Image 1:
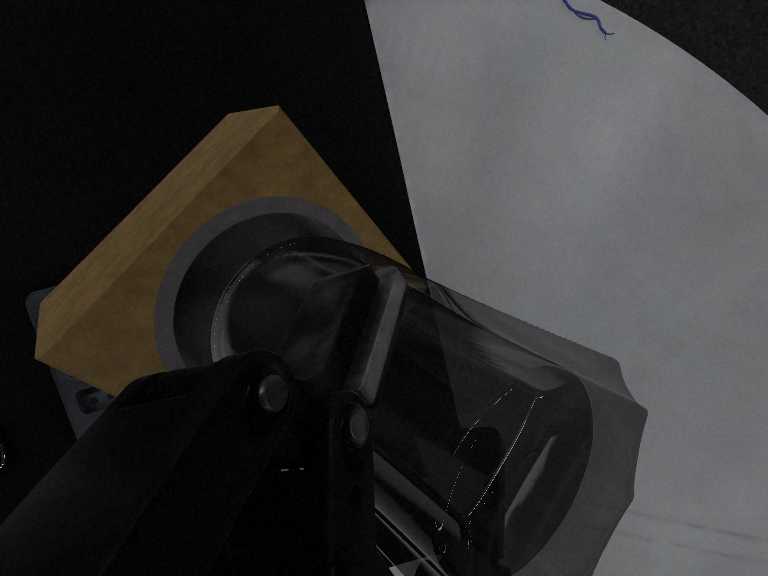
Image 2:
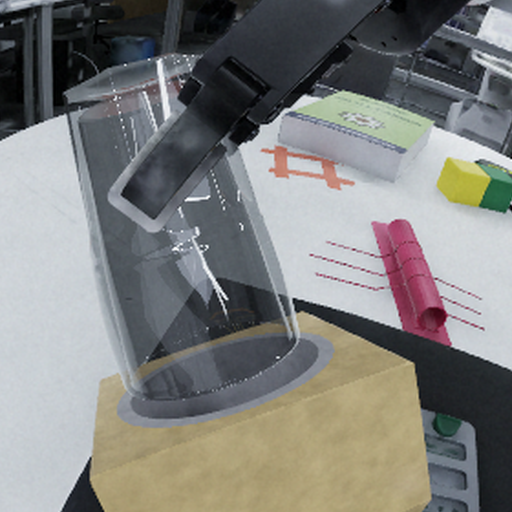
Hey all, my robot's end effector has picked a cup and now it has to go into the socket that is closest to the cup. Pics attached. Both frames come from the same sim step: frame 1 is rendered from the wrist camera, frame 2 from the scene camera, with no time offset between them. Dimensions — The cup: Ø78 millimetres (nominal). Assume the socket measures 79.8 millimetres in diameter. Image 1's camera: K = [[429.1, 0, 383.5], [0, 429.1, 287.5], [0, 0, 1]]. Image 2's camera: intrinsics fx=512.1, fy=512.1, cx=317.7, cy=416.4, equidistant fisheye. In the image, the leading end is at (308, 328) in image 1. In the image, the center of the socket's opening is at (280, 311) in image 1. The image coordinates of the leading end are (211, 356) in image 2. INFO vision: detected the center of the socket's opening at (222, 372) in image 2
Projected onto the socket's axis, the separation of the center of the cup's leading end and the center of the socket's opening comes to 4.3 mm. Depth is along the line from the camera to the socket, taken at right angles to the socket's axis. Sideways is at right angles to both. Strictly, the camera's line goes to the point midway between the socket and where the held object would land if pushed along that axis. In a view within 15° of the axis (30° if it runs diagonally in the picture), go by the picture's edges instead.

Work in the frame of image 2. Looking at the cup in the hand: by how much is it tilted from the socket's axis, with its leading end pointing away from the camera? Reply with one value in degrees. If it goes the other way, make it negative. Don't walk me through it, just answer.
4

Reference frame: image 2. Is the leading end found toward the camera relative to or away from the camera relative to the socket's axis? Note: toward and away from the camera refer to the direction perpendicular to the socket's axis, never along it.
away

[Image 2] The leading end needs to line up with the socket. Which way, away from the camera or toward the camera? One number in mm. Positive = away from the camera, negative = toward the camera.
-12.5

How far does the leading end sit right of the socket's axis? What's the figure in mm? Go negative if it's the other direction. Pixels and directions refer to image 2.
-2.8

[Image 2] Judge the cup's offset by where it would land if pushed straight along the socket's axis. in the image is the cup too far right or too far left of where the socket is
too far left
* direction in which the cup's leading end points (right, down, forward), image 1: [-0.56, -0.21, 0.80]
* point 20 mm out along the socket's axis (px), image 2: (209, 326)
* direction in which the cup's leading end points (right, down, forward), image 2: [0.20, 0.85, 0.49]
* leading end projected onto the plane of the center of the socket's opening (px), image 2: (213, 365)
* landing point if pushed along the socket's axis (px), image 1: (303, 325)

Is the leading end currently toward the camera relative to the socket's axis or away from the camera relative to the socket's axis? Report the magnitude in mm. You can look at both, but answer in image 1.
away, 12.8 mm

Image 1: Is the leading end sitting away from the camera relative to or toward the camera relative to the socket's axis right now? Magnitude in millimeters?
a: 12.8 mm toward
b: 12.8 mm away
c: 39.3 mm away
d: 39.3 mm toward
b

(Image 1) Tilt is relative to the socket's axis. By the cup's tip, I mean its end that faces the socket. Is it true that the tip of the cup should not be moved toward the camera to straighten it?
No

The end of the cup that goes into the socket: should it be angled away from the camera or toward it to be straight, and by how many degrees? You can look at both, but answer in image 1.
Toward the camera, 4°
